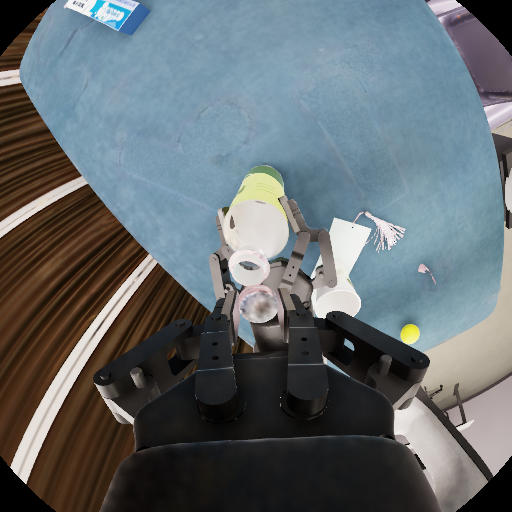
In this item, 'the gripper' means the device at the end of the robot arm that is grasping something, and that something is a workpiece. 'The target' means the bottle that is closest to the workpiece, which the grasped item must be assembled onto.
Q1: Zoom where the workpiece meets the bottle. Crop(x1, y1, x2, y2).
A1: crop(230, 250, 330, 350)
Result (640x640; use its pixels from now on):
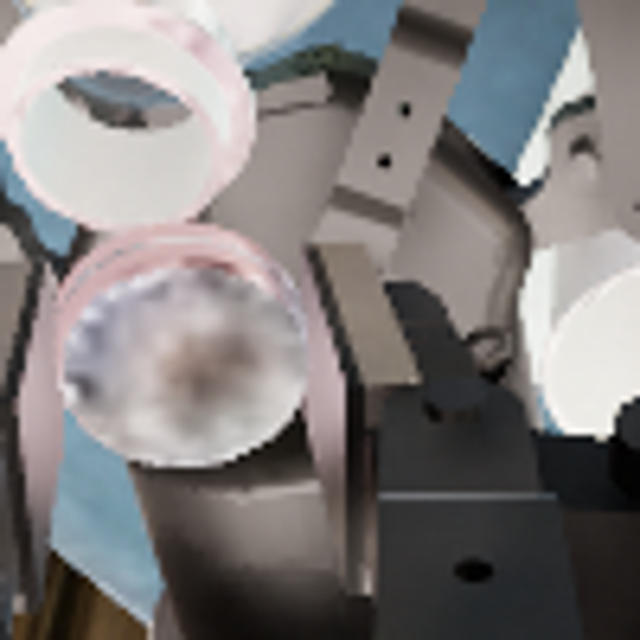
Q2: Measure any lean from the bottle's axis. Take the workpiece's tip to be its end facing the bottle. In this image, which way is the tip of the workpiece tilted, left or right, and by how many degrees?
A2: Left, 7 degrees
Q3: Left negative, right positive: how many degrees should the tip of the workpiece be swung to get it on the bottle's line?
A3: 7°
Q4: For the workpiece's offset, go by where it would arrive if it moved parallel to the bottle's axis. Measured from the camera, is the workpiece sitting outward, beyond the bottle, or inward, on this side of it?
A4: Outward
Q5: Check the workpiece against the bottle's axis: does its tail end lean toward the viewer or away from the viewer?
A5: Toward
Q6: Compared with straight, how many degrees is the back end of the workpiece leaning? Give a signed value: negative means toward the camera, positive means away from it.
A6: -13°
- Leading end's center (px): [178, 329]
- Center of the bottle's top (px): [114, 151]
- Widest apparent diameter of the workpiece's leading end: 251 px
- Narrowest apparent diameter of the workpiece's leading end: 206 px
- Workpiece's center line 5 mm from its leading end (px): [179, 355]
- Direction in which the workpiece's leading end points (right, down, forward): [-0.01, -0.38, 0.93]
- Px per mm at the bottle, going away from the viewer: 6.9
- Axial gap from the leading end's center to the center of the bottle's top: 0.011 m
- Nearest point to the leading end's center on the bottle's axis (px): [96, 213]
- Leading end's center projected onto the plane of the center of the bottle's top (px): [191, 266]
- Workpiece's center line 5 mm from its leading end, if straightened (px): [171, 361]
